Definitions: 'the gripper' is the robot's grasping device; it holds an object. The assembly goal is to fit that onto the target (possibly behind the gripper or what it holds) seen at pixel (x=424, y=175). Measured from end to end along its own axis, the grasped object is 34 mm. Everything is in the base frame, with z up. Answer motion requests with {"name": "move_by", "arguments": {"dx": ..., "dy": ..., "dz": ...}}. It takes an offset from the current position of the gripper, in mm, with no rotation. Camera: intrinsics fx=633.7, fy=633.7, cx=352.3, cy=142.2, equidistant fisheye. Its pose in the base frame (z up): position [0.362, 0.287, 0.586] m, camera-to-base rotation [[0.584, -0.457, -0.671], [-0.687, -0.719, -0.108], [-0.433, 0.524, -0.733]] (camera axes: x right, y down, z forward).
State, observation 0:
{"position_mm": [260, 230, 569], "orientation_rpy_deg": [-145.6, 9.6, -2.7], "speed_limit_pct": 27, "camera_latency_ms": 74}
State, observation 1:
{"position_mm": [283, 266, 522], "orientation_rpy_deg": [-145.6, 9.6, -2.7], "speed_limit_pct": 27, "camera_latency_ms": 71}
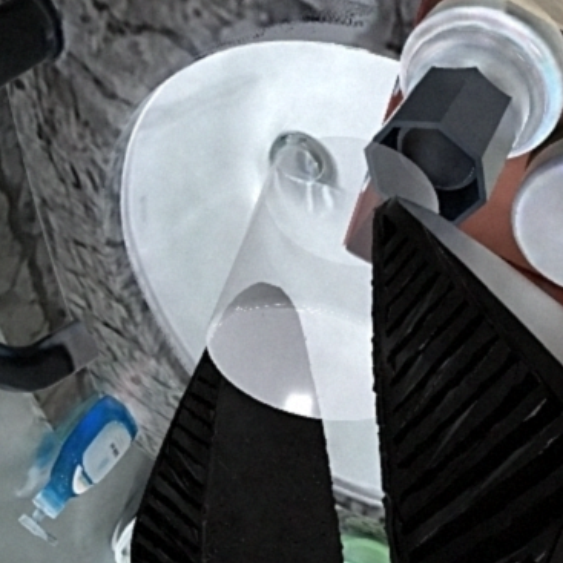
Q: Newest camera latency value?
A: 71 ms

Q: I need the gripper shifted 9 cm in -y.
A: {"name": "move_by", "arguments": {"dx": 0, "dy": -90, "dz": 0}}

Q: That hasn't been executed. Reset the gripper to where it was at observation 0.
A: {"name": "move_by", "arguments": {"dx": -23, "dy": -36, "dz": 47}}

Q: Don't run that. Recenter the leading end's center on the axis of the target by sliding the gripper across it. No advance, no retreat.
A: {"name": "move_by", "arguments": {"dx": 4, "dy": -7, "dz": 0}}
